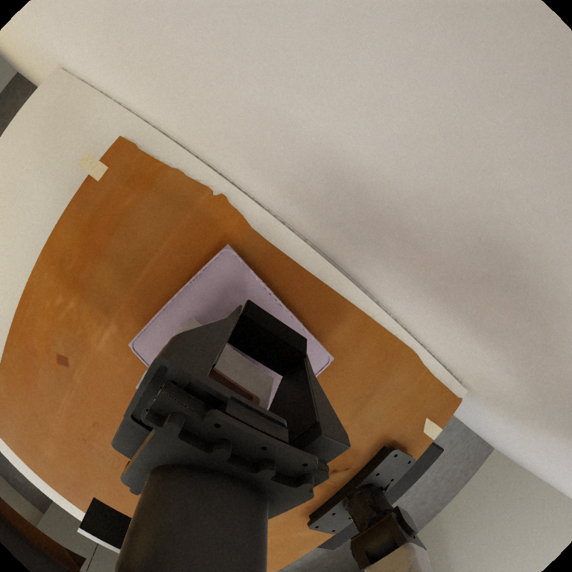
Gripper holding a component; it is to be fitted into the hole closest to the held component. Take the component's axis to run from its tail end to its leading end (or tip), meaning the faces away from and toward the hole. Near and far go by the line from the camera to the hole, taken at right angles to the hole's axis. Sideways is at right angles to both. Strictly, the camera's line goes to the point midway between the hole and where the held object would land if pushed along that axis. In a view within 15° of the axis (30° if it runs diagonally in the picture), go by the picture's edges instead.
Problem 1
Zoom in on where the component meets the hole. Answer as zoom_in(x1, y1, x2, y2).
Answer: zoom_in(150, 310, 300, 460)
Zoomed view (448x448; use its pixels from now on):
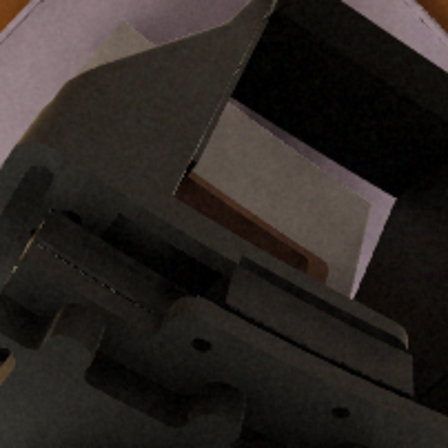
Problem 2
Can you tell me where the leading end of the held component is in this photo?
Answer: (315, 120)
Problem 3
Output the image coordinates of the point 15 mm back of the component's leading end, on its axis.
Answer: (352, 82)
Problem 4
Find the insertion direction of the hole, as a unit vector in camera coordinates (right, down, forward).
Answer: [-0.63, 0.69, 0.35]
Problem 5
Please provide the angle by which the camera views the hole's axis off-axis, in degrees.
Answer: 43°
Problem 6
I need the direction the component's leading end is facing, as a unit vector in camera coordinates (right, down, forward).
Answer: [-0.61, 0.68, 0.40]
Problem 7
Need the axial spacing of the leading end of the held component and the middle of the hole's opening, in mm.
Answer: 27 mm
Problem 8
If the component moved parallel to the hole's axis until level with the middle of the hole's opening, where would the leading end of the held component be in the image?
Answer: (253, 181)
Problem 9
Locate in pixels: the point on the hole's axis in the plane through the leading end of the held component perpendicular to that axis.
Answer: (271, 169)
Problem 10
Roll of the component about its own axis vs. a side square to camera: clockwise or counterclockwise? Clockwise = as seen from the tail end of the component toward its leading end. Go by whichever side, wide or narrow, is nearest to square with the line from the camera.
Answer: Counterclockwise
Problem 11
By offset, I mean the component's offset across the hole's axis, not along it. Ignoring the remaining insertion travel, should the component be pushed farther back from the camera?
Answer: No.
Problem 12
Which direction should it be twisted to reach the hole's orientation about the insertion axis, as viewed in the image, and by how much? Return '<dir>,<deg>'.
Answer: clockwise,4
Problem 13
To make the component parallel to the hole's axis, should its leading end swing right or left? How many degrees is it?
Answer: Left, 1°
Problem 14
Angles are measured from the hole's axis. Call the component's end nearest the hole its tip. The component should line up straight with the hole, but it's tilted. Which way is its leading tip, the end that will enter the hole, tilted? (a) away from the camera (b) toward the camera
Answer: a
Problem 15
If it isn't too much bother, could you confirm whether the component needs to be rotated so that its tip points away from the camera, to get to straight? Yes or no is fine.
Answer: No
